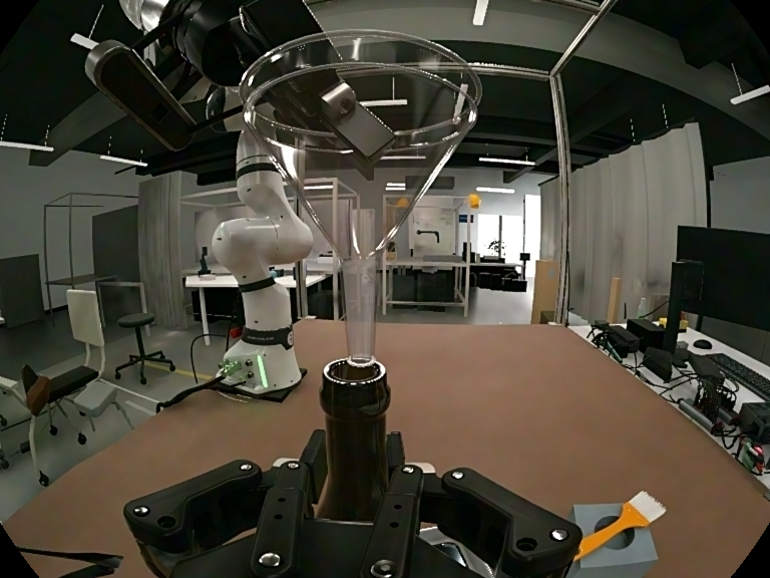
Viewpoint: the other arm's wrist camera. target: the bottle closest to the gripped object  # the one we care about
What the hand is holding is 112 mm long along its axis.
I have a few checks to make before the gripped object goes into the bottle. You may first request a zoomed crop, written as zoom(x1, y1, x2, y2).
zoom(270, 250, 430, 410)
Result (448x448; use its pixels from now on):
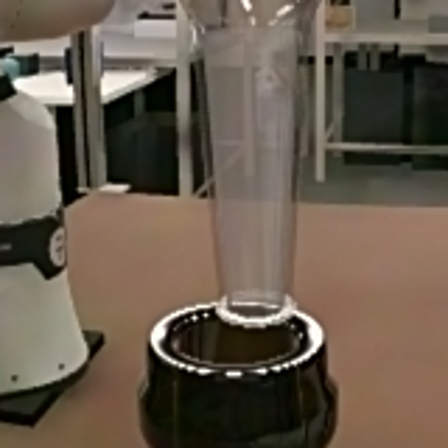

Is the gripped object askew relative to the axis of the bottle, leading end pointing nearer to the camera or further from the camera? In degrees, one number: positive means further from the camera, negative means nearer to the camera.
0

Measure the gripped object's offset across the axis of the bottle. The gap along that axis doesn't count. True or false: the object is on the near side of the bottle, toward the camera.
True

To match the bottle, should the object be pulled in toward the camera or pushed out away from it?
Pushed out
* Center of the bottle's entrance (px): [236, 335]
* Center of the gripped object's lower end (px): [256, 312]
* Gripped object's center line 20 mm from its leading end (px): [252, 187]
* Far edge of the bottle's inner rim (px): [236, 311]
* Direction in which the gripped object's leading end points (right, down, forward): [0.00, 0.99, 0.17]
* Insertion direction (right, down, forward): [0.00, 0.99, 0.16]
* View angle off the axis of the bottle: 66 deg
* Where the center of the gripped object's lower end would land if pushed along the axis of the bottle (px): [256, 344]
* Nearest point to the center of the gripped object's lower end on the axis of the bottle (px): [235, 304]
